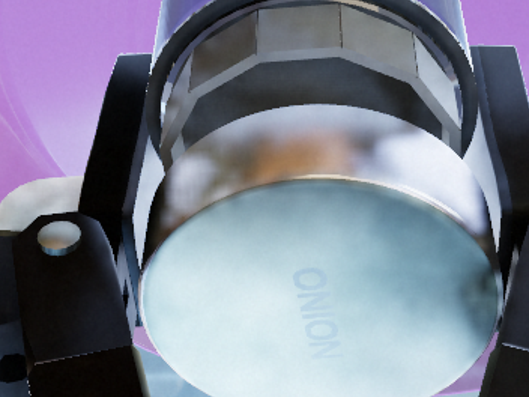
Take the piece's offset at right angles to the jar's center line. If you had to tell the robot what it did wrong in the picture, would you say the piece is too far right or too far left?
I'd say it's too far right.
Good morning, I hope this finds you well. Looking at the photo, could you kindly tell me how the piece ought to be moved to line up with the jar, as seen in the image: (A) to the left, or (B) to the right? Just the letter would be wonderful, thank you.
A
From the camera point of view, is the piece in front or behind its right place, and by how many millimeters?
Behind, 9.6 mm
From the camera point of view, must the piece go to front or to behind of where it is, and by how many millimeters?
To front, 9.6 mm
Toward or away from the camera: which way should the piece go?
Toward the camera
